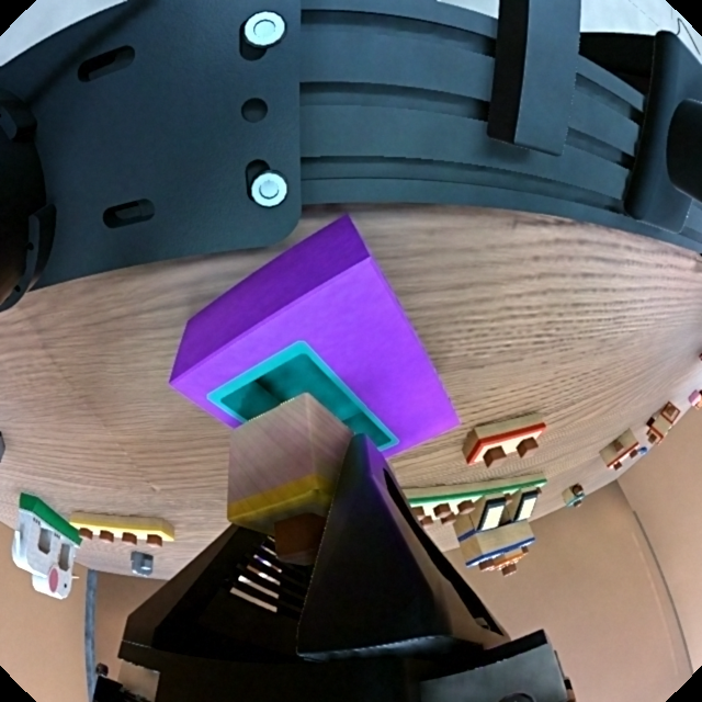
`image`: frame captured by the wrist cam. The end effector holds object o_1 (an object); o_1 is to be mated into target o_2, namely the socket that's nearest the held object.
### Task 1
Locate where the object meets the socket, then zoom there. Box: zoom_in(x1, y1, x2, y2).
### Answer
zoom_in(120, 270, 410, 560)
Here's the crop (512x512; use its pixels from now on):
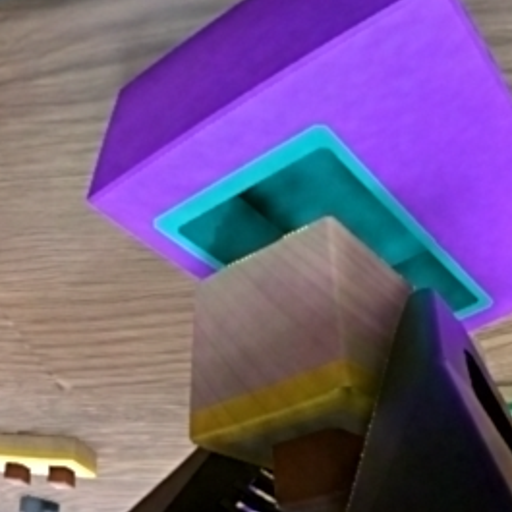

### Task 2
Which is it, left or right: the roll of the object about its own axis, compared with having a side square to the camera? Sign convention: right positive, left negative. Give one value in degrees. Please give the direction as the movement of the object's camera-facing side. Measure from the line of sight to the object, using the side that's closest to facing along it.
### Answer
-30

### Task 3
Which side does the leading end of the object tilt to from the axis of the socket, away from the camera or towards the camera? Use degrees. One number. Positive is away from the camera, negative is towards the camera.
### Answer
1

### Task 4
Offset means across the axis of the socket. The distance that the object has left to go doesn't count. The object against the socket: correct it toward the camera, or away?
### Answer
toward the camera

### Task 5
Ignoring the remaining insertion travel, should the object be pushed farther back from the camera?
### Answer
No.
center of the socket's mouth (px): [346, 273]
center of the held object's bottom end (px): [356, 319]
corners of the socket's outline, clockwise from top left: [174, 229], [325, 144], [480, 301], [361, 351]
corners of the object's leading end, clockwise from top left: [192, 280], [329, 209], [483, 341], [374, 385]
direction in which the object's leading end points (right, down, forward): [-0.17, -0.66, 0.73]
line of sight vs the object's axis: 59°

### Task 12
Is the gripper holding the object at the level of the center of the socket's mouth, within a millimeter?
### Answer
no
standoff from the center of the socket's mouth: 10 mm
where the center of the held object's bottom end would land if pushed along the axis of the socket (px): [350, 279]
